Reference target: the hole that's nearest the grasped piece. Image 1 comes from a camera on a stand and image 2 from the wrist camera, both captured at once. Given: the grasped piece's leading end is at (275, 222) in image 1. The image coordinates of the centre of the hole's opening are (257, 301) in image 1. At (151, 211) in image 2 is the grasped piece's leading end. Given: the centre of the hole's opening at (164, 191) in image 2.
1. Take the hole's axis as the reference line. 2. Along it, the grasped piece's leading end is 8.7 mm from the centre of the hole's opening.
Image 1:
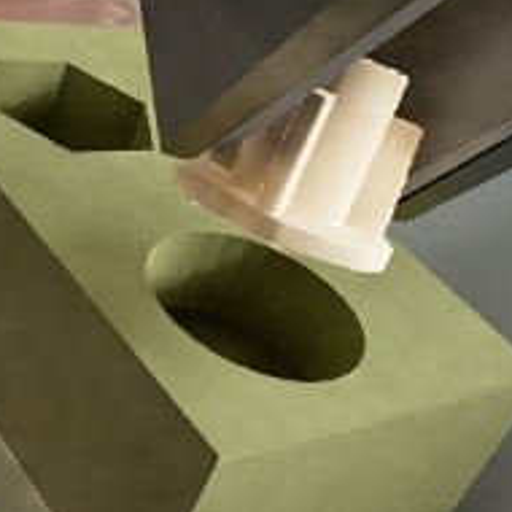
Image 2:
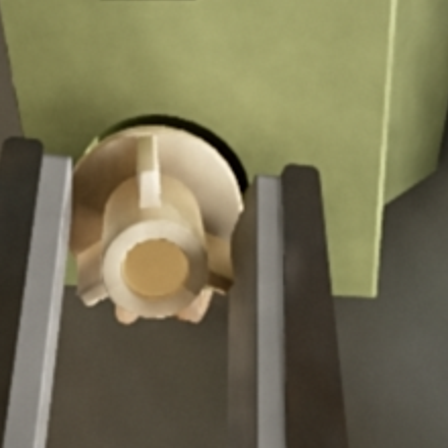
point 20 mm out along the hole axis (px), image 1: (336, 142)
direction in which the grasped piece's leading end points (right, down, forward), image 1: [-0.37, 0.89, 0.25]
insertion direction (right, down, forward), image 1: [-0.33, 0.79, 0.52]
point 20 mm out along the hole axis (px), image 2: (137, 277)
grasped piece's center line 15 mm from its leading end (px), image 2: (154, 257)
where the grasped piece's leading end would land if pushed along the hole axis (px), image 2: (162, 177)
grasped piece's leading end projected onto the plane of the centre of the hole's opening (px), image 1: (243, 287)
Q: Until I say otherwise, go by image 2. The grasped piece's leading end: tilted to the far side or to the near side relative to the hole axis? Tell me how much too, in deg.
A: far side, 15 degrees
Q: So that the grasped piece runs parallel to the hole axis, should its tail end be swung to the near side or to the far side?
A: far side
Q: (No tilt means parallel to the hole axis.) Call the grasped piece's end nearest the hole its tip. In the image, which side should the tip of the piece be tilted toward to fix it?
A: Right
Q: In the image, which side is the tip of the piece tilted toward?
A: Left
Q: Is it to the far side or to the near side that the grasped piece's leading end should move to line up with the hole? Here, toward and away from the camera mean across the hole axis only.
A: far side
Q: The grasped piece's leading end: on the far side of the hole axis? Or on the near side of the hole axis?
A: near side
